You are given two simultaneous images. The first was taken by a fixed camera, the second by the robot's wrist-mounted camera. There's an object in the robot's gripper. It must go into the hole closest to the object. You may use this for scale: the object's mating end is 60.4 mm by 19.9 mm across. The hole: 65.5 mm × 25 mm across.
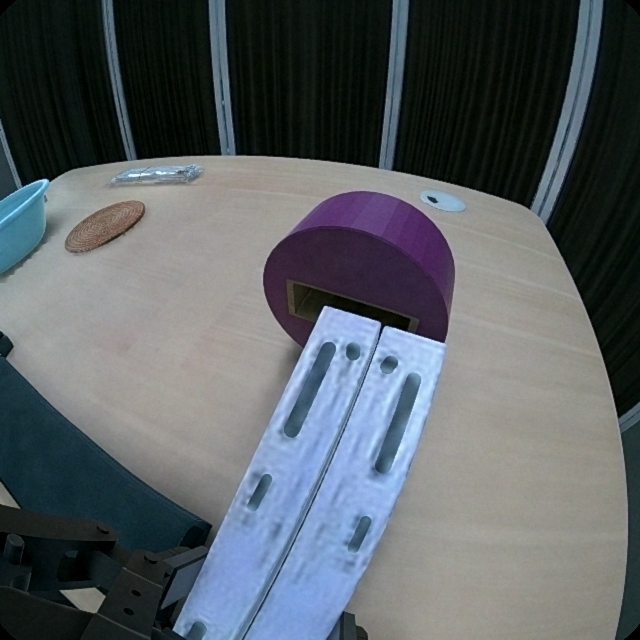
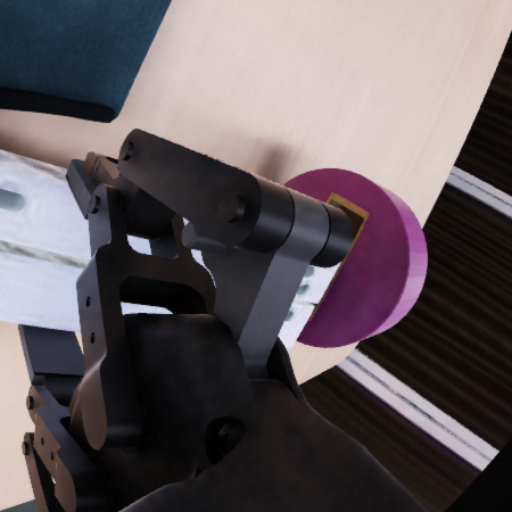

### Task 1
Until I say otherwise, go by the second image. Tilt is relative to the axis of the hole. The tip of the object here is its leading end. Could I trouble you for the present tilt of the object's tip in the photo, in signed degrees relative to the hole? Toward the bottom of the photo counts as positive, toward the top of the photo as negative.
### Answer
+9°
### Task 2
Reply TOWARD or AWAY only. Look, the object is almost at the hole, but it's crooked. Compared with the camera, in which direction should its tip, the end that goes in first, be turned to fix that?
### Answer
AWAY
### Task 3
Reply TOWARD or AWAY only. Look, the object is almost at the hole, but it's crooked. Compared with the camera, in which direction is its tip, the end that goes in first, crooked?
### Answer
TOWARD
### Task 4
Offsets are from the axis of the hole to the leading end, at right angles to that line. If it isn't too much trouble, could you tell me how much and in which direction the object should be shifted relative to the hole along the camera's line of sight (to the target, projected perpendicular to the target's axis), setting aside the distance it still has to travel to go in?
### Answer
5 mm toward the camera
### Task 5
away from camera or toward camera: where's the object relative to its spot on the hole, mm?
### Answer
away from camera, 5 mm
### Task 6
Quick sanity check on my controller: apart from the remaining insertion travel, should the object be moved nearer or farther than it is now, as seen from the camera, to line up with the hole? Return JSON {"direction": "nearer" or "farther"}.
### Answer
{"direction": "nearer"}
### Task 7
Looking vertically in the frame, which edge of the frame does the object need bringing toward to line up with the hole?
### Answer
The top edge
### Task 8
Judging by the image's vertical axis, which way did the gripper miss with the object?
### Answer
Down
